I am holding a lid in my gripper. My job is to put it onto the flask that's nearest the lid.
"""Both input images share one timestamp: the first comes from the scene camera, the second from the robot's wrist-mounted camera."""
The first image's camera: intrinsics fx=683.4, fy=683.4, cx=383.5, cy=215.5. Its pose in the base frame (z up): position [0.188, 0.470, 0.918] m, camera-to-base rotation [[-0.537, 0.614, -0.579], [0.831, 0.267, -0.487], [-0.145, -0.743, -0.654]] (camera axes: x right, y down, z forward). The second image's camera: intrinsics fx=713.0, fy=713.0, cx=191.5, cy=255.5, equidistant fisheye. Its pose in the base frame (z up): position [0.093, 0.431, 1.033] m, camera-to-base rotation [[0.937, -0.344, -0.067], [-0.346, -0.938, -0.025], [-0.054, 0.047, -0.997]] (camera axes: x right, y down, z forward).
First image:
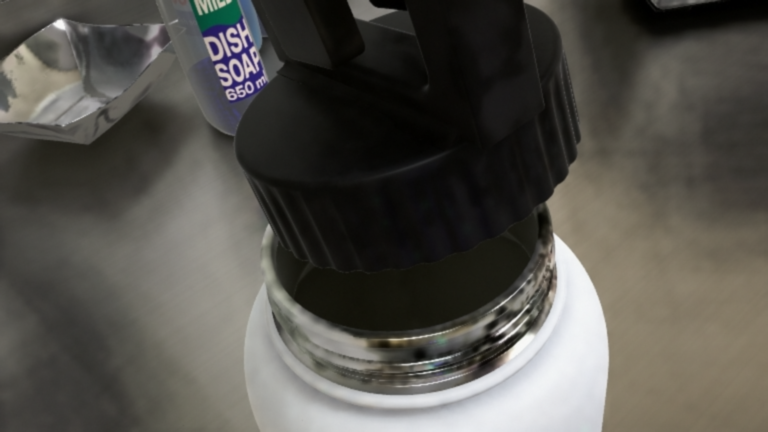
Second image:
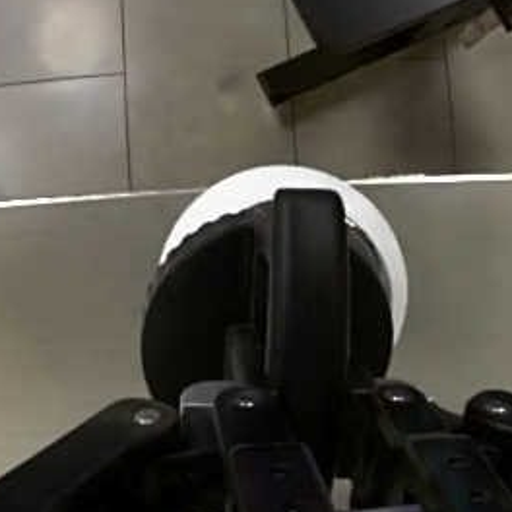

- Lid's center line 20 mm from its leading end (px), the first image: (389, 85)
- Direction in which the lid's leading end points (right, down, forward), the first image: [0.34, 0.74, 0.58]
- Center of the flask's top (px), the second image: (291, 305)
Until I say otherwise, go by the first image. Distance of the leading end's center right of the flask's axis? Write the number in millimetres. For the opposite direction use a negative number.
5.8
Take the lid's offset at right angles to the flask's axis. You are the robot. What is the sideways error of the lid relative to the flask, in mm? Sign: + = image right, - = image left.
+5.8 mm
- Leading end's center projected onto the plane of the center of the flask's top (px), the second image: (258, 321)
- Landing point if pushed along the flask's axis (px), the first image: (423, 192)
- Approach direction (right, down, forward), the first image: [0.14, 0.74, 0.65]
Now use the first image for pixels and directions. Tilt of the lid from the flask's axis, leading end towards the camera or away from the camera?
Towards
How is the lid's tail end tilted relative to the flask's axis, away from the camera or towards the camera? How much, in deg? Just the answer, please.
4 deg away
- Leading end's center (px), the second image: (259, 324)
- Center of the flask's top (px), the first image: (402, 224)
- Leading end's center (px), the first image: (419, 163)
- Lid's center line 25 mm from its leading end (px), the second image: (275, 353)
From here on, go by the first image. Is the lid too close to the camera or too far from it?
Too far
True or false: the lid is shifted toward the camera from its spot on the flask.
False
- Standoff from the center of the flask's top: 8.2 mm
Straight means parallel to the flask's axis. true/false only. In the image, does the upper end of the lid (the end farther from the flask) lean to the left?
true
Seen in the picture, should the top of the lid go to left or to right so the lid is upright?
right
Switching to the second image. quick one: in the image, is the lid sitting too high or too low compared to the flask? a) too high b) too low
b
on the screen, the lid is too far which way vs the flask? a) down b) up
a
